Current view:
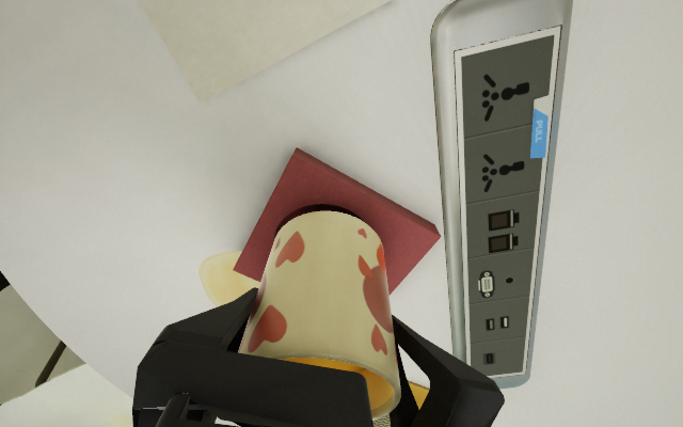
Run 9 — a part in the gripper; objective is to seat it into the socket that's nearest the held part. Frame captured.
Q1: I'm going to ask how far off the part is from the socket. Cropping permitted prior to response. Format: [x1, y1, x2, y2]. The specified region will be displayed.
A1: [160, 120, 450, 410]
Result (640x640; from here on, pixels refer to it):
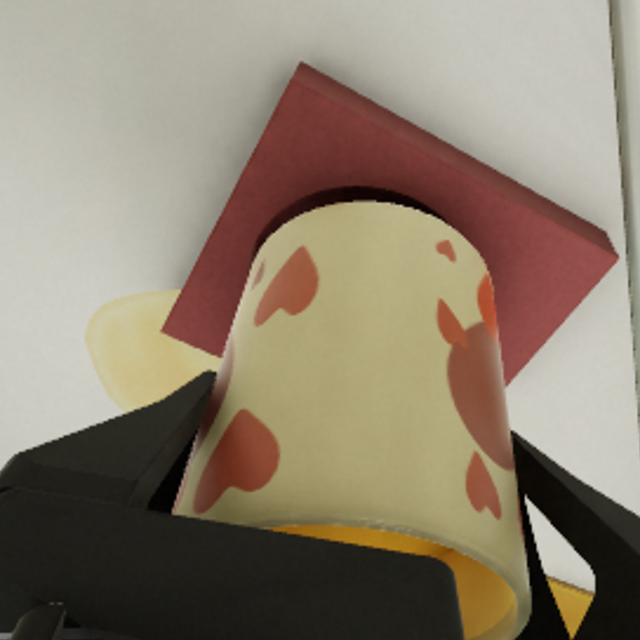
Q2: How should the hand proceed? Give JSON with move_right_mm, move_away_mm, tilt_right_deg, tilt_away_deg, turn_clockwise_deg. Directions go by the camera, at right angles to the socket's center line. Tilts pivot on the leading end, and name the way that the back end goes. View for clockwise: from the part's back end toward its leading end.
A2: {"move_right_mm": -3.7, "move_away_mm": 8.2, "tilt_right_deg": 0, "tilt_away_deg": -10, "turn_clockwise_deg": 0}
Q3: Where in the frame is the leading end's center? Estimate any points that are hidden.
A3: (371, 291)
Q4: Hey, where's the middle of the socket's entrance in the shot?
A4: (361, 288)
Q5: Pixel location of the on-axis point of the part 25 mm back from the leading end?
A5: (365, 350)
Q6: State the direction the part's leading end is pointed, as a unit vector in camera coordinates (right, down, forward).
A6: [0.03, -0.62, 0.79]
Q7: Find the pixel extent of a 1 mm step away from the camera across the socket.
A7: 2.3
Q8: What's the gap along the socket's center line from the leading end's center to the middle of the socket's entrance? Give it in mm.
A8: 13.2 mm
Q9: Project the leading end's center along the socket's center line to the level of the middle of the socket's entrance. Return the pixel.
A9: (373, 270)
